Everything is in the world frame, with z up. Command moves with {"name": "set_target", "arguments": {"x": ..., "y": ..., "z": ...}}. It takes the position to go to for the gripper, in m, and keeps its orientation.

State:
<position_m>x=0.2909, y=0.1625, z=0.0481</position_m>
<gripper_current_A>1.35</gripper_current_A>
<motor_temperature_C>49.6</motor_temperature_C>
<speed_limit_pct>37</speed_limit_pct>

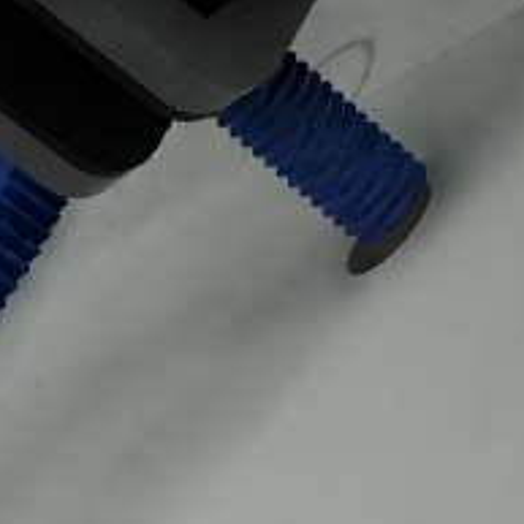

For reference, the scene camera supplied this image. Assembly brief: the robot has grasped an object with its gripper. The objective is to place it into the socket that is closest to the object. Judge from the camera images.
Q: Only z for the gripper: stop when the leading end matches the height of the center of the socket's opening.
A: {"name": "set_target", "arguments": {"x": 0.2909, "y": 0.1625, "z": 0.0466}}
